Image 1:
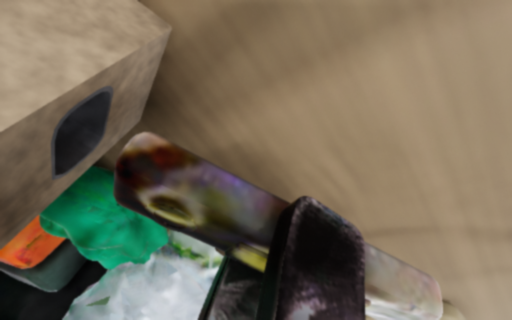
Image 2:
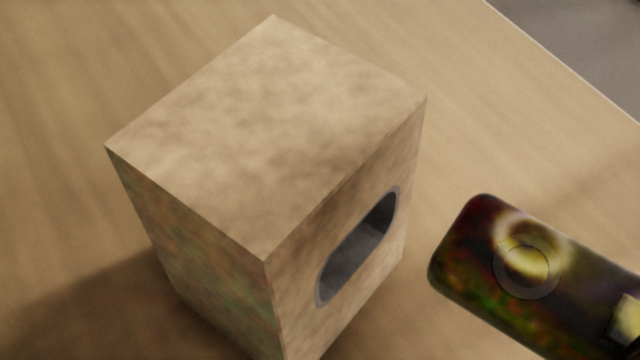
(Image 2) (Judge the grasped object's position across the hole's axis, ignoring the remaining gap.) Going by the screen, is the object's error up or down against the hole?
The error is up on the screen.
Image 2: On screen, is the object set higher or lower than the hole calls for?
higher
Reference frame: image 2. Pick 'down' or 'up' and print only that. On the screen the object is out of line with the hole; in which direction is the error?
up
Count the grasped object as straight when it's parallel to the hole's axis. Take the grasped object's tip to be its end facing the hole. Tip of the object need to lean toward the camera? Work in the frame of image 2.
No
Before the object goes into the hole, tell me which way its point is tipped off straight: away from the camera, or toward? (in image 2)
Toward
